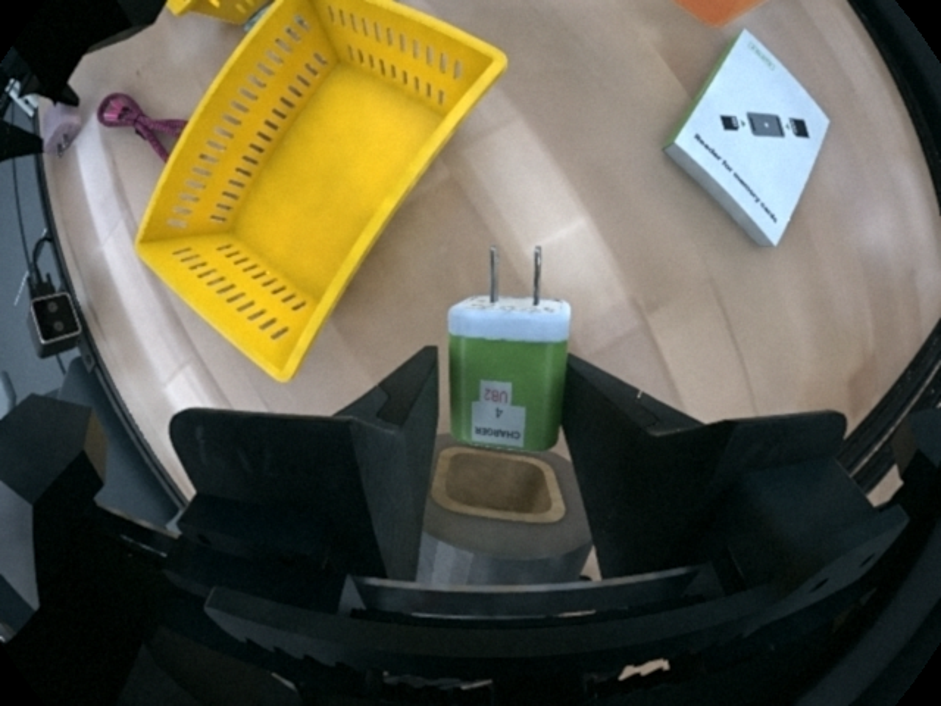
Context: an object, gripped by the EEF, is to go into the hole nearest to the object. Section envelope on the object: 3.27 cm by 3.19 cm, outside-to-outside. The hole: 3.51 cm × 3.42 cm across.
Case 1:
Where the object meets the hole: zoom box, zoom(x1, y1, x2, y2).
zoom(300, 170, 750, 620)
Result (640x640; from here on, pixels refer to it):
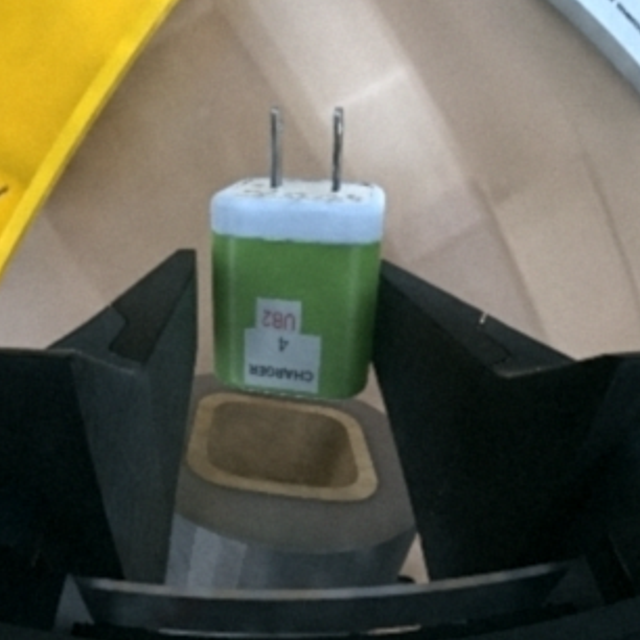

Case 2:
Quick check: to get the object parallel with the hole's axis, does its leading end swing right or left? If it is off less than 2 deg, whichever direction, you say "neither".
left

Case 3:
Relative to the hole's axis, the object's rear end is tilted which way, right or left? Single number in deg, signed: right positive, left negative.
-8

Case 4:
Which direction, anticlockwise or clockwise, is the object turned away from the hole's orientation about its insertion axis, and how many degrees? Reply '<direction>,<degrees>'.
clockwise,13

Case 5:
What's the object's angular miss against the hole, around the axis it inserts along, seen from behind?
13 degrees clockwise

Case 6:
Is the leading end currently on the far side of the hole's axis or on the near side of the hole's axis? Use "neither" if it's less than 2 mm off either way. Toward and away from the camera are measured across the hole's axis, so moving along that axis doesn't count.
neither

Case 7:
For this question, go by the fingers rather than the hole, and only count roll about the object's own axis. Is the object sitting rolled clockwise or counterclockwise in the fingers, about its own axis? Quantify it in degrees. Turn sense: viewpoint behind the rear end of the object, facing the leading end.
clockwise, 14 deg

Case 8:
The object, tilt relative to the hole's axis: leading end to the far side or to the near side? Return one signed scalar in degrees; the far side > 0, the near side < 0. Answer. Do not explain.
5

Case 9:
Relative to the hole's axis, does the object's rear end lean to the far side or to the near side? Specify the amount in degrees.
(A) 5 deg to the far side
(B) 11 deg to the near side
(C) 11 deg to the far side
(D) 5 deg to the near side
D

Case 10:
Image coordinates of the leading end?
(296, 364)

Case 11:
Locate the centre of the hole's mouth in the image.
(282, 441)

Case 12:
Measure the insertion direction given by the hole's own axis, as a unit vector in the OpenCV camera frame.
[-0.16, 0.96, 0.23]

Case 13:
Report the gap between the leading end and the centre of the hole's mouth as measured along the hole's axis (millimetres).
21 mm

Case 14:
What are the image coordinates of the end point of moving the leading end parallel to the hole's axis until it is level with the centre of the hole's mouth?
(279, 441)

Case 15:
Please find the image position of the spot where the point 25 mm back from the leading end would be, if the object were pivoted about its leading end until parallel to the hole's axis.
(319, 257)
